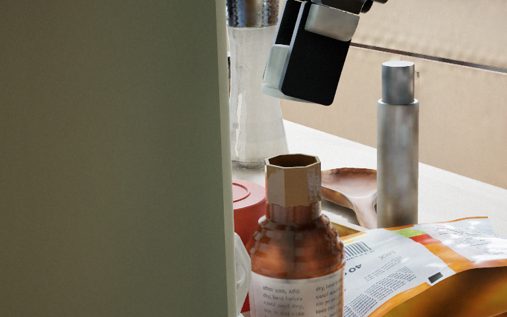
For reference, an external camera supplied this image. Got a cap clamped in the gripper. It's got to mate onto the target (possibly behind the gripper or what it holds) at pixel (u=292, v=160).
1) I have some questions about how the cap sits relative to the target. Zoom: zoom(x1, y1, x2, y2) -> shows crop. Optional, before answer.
zoom(200, 70, 330, 200)
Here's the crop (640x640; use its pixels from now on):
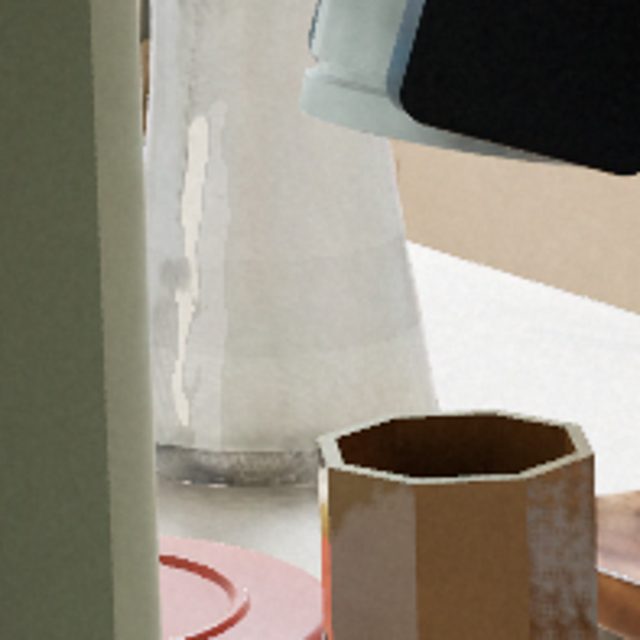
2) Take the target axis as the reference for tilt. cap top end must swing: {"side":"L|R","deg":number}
{"side":"L","deg":10}
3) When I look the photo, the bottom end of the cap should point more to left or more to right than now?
right
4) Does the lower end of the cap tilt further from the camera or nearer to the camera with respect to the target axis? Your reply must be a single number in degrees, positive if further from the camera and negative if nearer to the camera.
-7
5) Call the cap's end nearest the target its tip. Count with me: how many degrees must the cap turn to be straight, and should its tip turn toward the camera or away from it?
7 degrees, away from the camera.
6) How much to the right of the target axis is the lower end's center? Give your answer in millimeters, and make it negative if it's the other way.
2
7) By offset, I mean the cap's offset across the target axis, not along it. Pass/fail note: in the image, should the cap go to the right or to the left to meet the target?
To the left
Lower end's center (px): [473, 137]
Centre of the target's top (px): [455, 445]
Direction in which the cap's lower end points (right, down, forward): [-0.16, 0.98, 0.15]
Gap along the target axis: 26 mm
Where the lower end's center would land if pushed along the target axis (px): [480, 444]
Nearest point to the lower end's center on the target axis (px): [449, 138]
